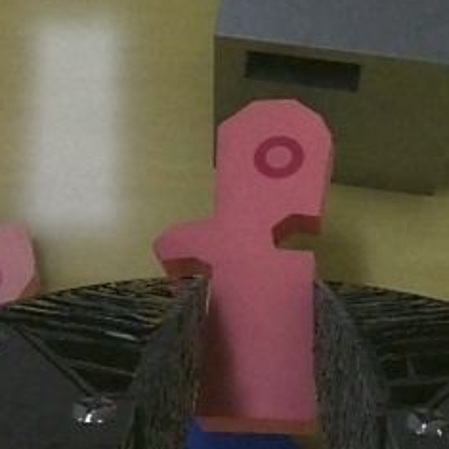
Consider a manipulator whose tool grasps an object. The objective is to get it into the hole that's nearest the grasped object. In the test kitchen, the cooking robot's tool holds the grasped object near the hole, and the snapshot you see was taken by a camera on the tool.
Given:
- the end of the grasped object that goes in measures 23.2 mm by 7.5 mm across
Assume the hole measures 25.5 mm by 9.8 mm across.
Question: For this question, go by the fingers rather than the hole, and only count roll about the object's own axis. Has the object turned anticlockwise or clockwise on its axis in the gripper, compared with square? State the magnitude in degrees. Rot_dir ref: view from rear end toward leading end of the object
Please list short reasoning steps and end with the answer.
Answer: Across its leading end, its midline runs from (250, 110) to (304, 109)
Square in the fingers, that would run from (250, 107) to (304, 111)
So it's rolled about 8° anticlockwise
Answer: 8 degrees anticlockwise

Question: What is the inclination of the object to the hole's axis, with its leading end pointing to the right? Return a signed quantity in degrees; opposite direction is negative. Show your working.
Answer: Leading end at (277, 109)
50 mm back along its center line: (260, 337)
If it were straight, that would be at (244, 334)
The difference has a component of 16.4 px to the right
At about 5.68 px/mm, that's 16.4 / 5.68 = 2.9 mm
Its rear end leans asin(2.9 / 50) = 3° that way, so its leading end points to the left
Answer: -3

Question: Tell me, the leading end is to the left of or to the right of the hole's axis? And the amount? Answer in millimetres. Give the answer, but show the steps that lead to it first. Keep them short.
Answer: Leading end at (277, 109), hole at (302, 71)
Gap along the axis ≈ 13.4 mm
Pushed straight in, it lands at (284, 60)
Its miss has a component of 18.9 px to the left
Scale that way ≈ 4.58 px/mm
Offset = 18.9 / 4.58 = 4.1 mm
Answer: 4.1 mm left

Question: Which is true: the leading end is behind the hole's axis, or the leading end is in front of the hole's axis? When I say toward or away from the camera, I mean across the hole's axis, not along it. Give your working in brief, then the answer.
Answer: Leading end at (277, 109), hole at (302, 71)
Gap along the axis ≈ 13.4 mm
Pushed straight in, it lands at (284, 60)
Its miss has a component of 8.2 px toward the viewer
Scale that way ≈ 2.92 px/mm
Offset = 8.2 / 2.92 = 2.8 mm
Answer: in front

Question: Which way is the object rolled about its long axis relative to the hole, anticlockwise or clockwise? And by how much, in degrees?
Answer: 9 degrees anticlockwise
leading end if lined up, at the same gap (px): (295, 120)
